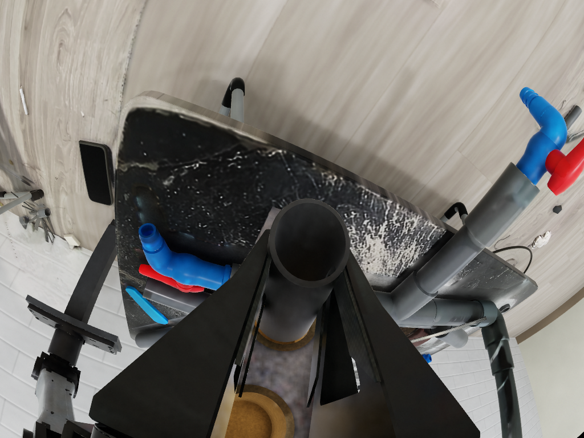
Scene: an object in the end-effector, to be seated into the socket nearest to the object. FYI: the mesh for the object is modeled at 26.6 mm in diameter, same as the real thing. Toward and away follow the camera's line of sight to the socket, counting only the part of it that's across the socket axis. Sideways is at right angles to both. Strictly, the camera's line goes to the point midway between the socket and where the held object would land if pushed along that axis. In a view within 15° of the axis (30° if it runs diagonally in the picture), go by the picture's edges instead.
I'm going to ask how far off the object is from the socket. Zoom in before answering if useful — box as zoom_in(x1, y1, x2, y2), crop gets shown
zoom_in(190, 220, 380, 410)
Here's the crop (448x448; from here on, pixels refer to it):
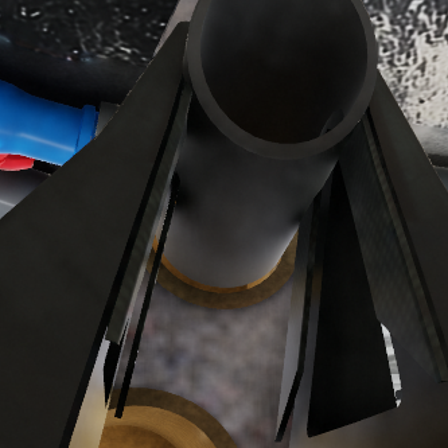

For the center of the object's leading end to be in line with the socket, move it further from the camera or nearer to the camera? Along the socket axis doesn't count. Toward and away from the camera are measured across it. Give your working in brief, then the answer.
Leading end at [221, 226], socket at [218, 227]
Gap along the axis ≈ 3.9 mm
Pushed straight in, it lands at [216, 234]
Its miss has a component of 7.3 px nearer to the camera
Scale that way ≈ 4.22 px/mm
Offset = 7.3 / 4.22 = 1.7 mm
=> Further

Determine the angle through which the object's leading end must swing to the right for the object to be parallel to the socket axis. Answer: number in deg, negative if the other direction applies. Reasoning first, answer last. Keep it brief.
Leading end at [221, 226]
50 mm back along its center line: [280, 63]
If it were straight, that would be at [303, 71]
The difference has a component of 23.7 px to the left
At about 7.23 px/mm, that's 23.7 / 7.23 = 3.3 mm
Its back end leans asin(3.3 / 50) = 4° that way, so its leading end points to the right
=> -4
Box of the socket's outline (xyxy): [147, 167, 285, 292]
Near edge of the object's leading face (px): [191, 280]
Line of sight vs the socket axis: 28°
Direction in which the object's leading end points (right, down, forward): [-0.19, 0.73, 0.66]
